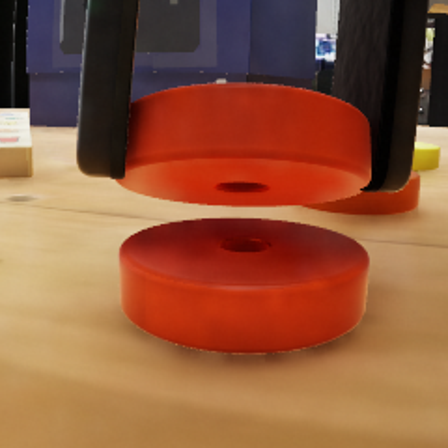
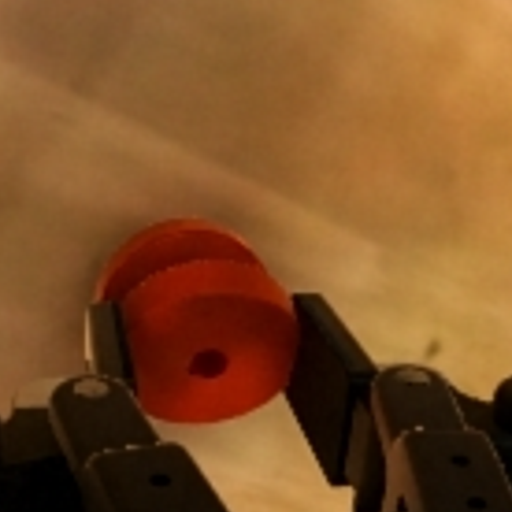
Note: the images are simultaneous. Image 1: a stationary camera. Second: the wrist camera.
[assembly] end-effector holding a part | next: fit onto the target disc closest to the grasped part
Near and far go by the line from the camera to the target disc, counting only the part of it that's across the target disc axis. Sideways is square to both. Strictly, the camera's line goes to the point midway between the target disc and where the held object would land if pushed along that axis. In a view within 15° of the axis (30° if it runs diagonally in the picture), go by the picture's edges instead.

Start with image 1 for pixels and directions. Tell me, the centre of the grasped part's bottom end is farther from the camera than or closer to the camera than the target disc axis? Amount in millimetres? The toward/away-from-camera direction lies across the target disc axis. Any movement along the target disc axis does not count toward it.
Closer, 0.8 mm
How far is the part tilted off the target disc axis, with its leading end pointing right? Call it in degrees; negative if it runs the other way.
0.6
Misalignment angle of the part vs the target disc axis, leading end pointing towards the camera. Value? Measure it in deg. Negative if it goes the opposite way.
21.2
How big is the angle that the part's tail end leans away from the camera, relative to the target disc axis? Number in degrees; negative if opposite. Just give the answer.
21.2
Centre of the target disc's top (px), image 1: (244, 244)
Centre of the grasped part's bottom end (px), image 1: (241, 187)
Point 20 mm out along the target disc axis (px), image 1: (248, 108)
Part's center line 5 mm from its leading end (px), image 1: (242, 153)
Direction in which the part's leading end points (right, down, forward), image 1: [-0.01, 0.98, -0.19]
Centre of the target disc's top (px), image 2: (188, 316)
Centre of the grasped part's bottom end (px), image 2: (202, 330)
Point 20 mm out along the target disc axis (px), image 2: (211, 358)
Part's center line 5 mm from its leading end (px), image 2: (205, 348)
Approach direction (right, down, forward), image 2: [-0.08, -0.29, 0.95]
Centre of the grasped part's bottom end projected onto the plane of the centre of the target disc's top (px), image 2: (192, 313)
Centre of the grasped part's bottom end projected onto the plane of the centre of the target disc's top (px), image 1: (240, 246)
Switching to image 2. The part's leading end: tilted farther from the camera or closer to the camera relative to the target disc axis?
Closer
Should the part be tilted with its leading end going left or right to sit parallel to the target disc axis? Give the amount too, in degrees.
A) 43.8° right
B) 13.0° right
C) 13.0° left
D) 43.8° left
C
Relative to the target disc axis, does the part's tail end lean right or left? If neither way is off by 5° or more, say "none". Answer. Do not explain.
Left
